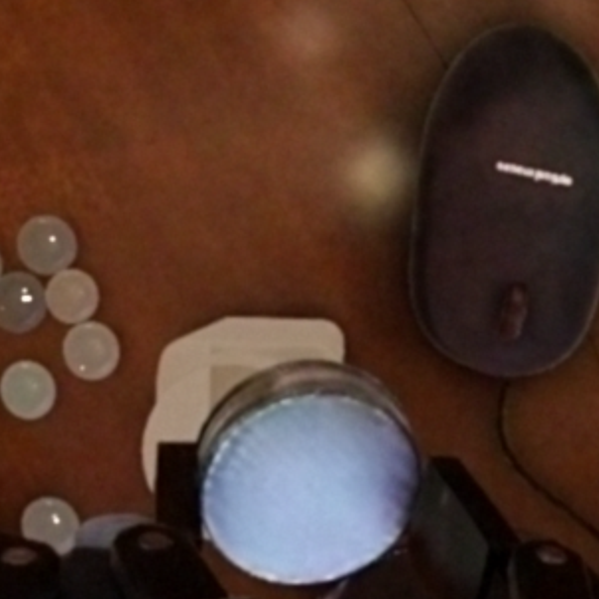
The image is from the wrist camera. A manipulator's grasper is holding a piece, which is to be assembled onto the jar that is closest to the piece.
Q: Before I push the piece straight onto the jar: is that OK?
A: No. Tilt the piece's tail end 12° left and 16° up in the image, pivoting on its leading end. Shift the piece 15 mm left and 2 mm down in the image. Then slide it straight on.
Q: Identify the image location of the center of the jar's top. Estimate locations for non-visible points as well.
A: (230, 455)
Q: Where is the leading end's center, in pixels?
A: (303, 462)
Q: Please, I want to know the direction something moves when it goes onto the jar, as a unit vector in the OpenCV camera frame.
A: [0.24, -0.22, 0.94]
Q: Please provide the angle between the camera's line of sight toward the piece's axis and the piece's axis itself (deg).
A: 32
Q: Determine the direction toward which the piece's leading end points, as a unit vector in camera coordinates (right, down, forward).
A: [0.02, -0.49, 0.87]
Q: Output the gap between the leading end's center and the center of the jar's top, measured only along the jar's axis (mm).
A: 9
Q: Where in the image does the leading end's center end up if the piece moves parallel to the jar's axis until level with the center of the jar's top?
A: (305, 451)
